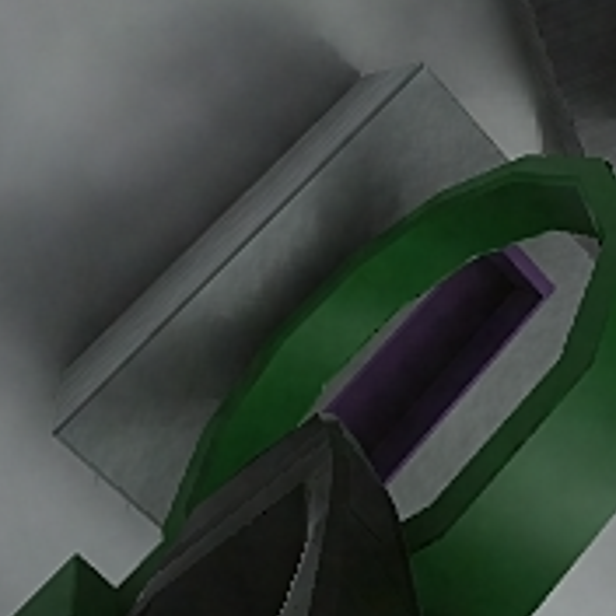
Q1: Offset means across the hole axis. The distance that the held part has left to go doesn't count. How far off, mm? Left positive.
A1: 16.3 mm
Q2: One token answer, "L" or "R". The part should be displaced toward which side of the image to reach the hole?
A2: R
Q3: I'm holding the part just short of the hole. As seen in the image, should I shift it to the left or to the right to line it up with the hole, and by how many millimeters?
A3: To the right, 16.3 mm
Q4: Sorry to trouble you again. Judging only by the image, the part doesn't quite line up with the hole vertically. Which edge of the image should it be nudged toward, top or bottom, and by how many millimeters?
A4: Bottom, 13.9 mm
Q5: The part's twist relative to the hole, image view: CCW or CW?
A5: CW
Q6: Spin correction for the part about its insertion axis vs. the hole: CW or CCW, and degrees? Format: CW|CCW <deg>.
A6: CCW 2
